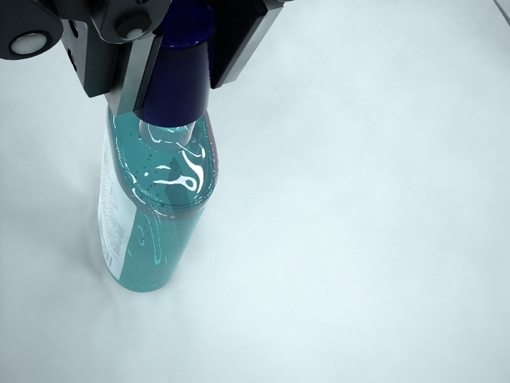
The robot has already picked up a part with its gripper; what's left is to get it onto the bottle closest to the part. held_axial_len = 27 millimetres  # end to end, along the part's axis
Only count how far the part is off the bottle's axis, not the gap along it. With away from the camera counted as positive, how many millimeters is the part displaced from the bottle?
2.0 mm
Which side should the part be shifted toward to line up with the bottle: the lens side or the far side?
the lens side
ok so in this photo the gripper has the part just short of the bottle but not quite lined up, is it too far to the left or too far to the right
too far to the left
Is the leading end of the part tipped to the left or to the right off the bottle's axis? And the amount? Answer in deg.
Right, 10°
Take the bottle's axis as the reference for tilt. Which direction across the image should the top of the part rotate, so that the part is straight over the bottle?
Right
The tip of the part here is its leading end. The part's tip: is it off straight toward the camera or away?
Toward, by 8°.
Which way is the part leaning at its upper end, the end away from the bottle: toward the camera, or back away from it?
Back away from it
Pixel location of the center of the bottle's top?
(165, 129)
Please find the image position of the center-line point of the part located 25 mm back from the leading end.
(168, 22)
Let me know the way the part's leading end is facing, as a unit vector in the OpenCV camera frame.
[-0.12, 0.58, 0.80]
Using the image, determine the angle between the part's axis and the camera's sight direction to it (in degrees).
45°
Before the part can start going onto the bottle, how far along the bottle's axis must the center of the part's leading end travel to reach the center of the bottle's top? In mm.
12.4 mm
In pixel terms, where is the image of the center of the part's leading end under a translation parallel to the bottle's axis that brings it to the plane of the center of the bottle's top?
(162, 123)
